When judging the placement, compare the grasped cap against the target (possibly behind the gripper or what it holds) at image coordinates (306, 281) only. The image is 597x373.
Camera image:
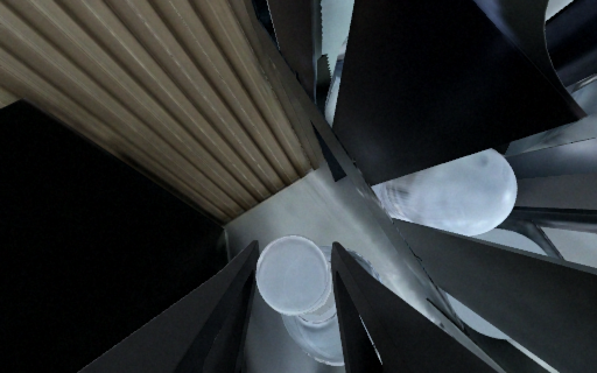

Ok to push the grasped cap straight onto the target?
No. Swing the grasped cap's tail end 24.5° to the left and 9.0° toward the top of the picture, pivoting on its leading end. Then guide it straight on.
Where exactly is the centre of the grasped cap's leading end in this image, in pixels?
[294, 274]
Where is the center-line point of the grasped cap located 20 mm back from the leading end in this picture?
[295, 270]
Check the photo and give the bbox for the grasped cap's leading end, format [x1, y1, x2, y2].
[259, 240, 328, 315]
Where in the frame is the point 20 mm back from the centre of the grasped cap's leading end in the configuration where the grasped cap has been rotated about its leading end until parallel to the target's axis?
[279, 264]
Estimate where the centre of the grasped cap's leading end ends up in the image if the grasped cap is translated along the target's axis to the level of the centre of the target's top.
[305, 282]
